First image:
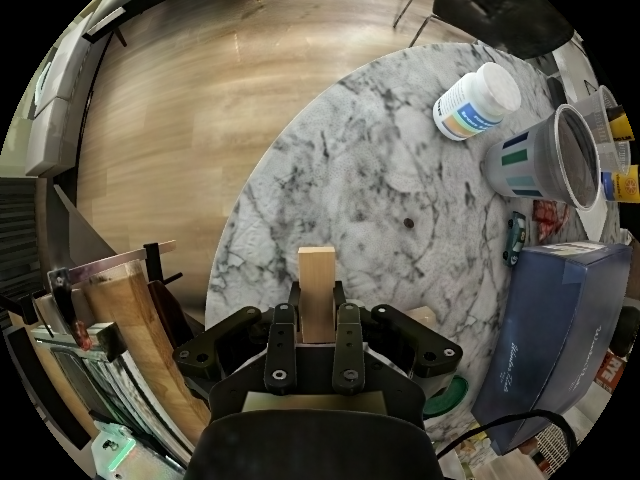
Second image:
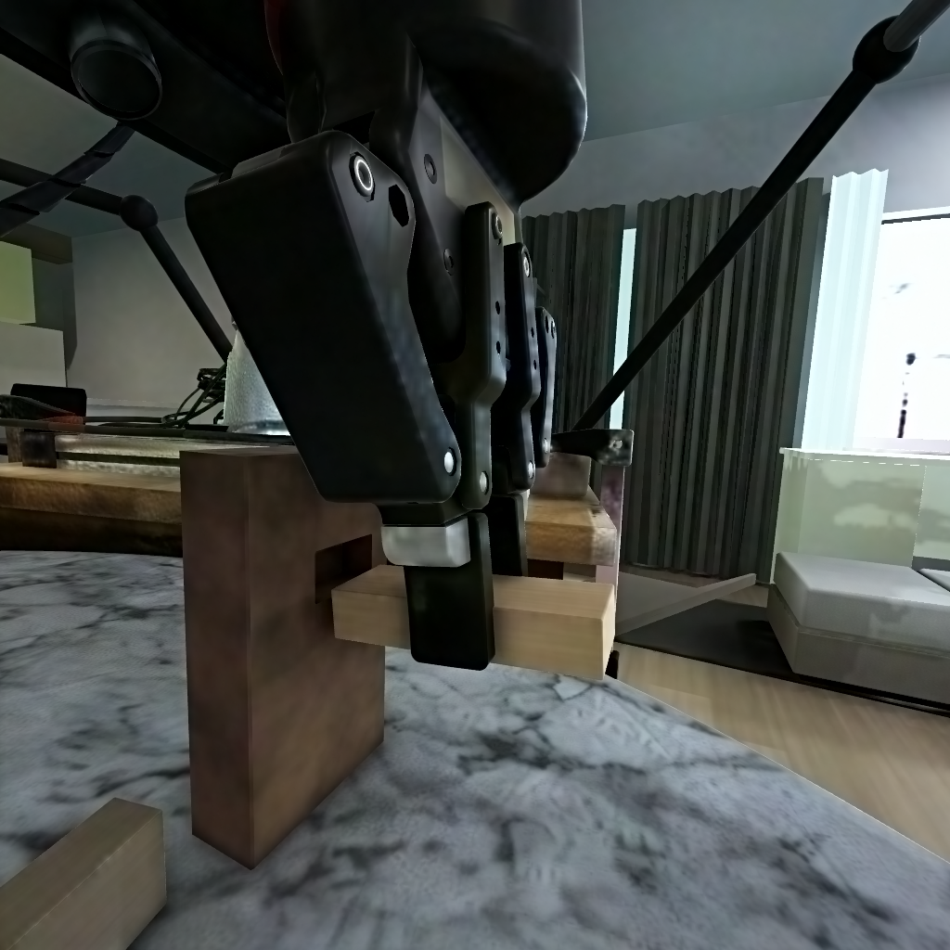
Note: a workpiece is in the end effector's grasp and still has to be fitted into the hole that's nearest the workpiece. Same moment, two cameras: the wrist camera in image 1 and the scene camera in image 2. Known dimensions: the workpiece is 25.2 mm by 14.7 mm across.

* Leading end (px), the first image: (318, 337)
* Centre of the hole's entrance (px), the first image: (318, 349)
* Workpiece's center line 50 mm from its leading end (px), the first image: (317, 282)
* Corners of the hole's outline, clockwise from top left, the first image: (302, 343), (334, 344), (335, 355), (300, 354)
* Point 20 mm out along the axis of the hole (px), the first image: (318, 328)
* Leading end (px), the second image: (358, 598)
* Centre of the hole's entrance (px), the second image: (345, 566)
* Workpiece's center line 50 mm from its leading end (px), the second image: (512, 616)
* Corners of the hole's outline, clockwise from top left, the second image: (314, 551), (372, 533), (371, 578), (314, 604)
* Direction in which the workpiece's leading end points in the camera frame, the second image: [-0.92, 0.00, 0.38]
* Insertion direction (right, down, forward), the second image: [-0.90, -0.08, 0.42]
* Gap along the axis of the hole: 5.5 mm
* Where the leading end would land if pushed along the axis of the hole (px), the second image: (344, 595)
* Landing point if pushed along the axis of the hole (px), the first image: (318, 343)

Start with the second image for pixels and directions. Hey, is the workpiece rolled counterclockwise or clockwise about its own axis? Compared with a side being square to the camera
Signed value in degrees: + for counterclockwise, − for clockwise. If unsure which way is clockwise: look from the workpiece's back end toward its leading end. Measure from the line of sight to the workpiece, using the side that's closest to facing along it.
+24

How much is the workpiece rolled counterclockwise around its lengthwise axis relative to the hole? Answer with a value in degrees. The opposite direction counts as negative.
+1

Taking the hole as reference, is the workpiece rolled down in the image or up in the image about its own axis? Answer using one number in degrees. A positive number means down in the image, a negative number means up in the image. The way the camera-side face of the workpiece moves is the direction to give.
+1

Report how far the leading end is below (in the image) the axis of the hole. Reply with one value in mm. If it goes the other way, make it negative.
+8.5

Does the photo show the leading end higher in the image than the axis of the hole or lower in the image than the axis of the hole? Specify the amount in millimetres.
Lower, 8.5 mm

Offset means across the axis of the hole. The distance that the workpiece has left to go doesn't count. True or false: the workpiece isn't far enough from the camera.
False

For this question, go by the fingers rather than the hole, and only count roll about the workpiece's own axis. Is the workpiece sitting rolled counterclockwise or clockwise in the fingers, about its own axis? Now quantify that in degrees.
Counterclockwise, 1°

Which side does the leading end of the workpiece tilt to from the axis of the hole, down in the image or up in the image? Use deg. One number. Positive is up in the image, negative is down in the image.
-5

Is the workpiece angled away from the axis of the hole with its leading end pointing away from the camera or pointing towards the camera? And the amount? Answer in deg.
Towards, 1°
